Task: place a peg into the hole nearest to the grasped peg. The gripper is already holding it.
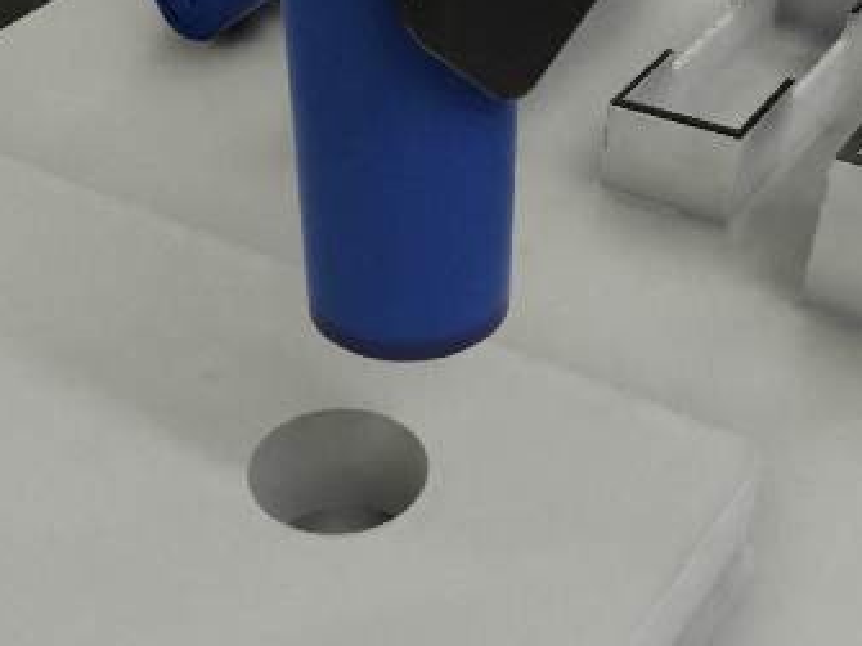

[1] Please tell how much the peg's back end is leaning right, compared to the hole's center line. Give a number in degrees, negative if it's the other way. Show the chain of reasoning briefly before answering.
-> Leading end at (408, 303)
20 mm back along its center line: (403, 67)
If it were straight, that would be at (402, 70)
The difference has a component of 1.2 px right
At about 14.52 px/mm, that's 1.2 / 14.52 = 0.1 mm
Its back end leans asin(0.1 / 20) = 0° that way
=> 0
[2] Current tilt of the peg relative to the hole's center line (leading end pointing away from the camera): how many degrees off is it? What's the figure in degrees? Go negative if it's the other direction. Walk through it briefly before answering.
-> If it were straight, the peg would be seen about 53° from end-on
It's seen about 54° from end-on
Its back end leans 54 - 53 = 1° away from the camera, so its leading end points toward the camera
=> -1
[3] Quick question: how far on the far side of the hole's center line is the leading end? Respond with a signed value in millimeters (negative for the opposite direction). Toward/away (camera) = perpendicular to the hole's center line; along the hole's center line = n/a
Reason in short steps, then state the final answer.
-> Leading end at (408, 303), hole at (337, 467)
Gap along the axis ≈ 21.8 mm
Pushed straight in, it lands at (413, 497)
Its miss has a component of 33.6 px toward the camera
Scale that way ≈ 7.61 px/mm
Offset = 33.6 / 7.61 = 4.4 mm
=> -4.4
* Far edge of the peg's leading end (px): (403, 247)
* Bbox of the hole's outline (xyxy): [248, 408, 427, 532]
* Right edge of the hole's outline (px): (427, 462)
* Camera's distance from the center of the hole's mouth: 12.5 cm
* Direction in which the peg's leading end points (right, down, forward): [0.07, 0.73, 0.68]
